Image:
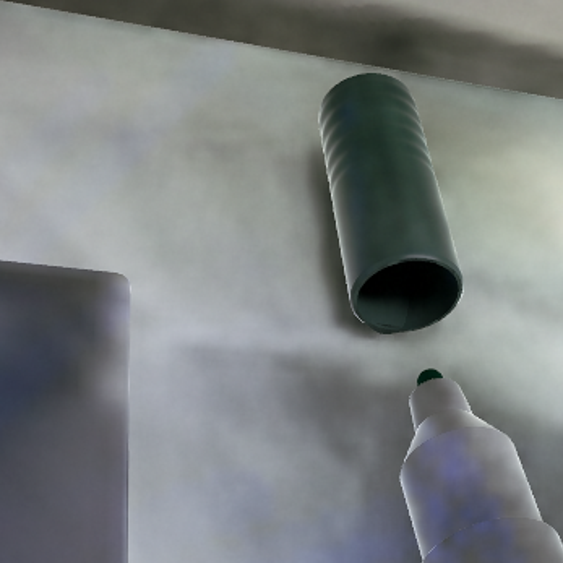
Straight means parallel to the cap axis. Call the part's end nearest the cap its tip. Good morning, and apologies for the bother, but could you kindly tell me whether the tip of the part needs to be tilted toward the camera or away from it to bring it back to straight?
Toward
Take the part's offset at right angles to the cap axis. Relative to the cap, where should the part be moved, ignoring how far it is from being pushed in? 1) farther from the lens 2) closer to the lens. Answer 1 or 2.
1
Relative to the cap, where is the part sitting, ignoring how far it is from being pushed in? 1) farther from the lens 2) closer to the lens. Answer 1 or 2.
2
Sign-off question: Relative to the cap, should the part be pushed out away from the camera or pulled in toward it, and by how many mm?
Out away from the camera, 3.2 mm
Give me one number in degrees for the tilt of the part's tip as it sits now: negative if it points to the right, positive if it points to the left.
+4°
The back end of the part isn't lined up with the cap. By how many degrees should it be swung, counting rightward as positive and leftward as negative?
-4°
